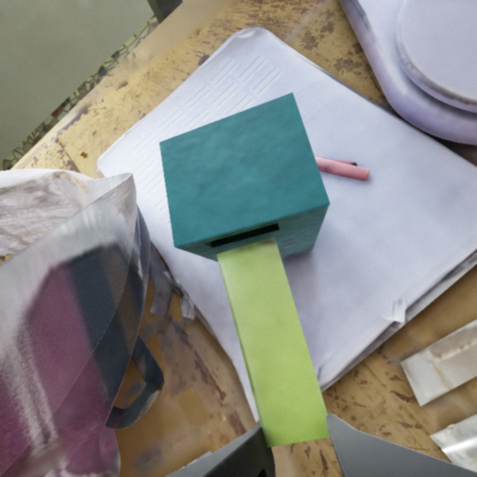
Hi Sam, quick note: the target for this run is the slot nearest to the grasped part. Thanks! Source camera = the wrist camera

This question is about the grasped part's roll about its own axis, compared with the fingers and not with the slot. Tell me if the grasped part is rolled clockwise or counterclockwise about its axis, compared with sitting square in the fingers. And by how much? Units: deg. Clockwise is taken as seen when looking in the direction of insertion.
1.8° clockwise

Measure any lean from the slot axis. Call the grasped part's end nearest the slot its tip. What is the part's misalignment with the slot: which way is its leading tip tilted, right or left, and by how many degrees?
Left, 3.0 degrees

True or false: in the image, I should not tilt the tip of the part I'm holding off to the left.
True

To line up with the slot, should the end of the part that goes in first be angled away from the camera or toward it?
away

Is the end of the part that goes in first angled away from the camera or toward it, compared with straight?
toward

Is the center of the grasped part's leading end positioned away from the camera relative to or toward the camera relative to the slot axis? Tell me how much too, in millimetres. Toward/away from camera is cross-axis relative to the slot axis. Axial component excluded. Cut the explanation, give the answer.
2.0 mm away

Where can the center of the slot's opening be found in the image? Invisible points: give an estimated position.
x=242, y=236

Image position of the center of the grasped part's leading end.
x=245, y=246

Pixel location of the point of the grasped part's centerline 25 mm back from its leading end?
x=262, y=304

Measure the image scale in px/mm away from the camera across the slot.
0.6

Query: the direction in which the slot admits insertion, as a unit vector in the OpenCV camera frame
[-0.21, -0.94, 0.25]

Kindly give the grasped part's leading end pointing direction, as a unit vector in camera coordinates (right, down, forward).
[-0.26, -0.95, 0.14]

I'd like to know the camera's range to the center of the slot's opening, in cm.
9.9 cm

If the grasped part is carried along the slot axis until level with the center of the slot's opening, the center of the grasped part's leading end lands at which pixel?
x=243, y=237

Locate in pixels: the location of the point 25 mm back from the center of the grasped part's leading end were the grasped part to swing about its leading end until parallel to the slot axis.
x=259, y=305
